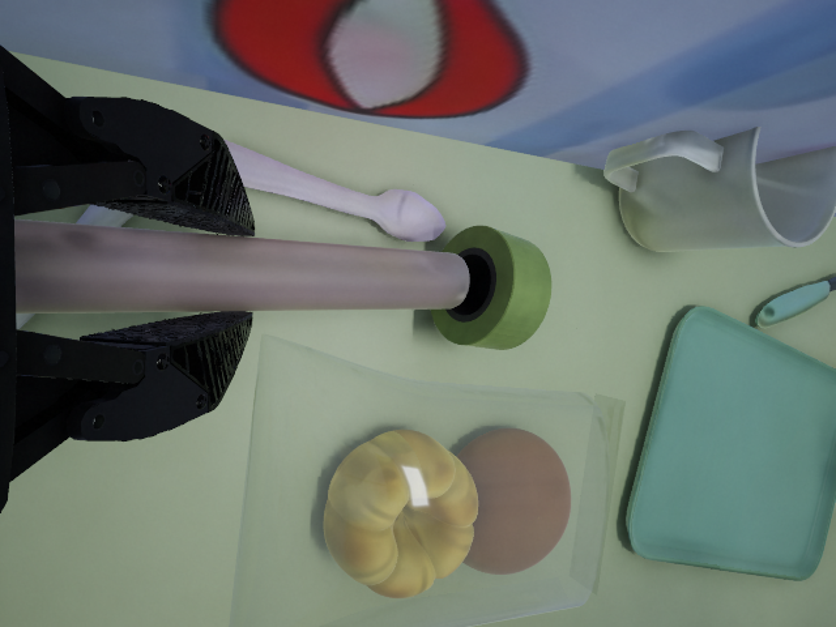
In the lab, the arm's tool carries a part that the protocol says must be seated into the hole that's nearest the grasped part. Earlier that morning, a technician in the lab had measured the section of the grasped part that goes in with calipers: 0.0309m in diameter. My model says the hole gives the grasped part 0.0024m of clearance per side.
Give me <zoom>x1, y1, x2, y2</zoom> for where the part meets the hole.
<zoom>230, 120, 500, 390</zoom>
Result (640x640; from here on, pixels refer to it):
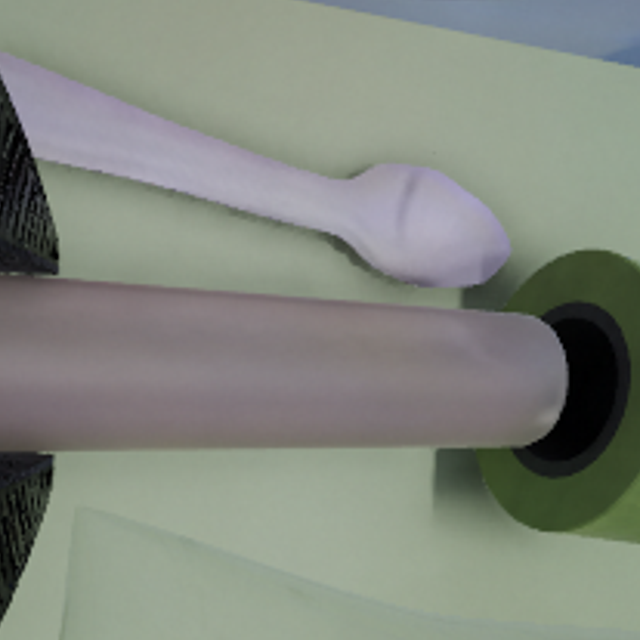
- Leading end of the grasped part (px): (527, 380)
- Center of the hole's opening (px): (562, 389)
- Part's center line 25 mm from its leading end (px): (439, 377)
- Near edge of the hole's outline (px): (614, 402)
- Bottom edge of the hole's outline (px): (544, 462)
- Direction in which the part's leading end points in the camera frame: [0.81, -0.01, 0.59]
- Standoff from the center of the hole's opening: 13.5 mm
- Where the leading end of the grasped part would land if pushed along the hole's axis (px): (569, 390)
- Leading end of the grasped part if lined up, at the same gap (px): (520, 379)
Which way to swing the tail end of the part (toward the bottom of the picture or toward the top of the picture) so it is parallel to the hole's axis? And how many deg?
9 deg up
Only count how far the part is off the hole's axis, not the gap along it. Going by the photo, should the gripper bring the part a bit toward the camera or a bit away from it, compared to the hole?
A bit away from the camera, 2.8 mm.
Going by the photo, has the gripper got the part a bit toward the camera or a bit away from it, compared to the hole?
A bit toward the camera, 2.8 mm.
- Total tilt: 9 deg
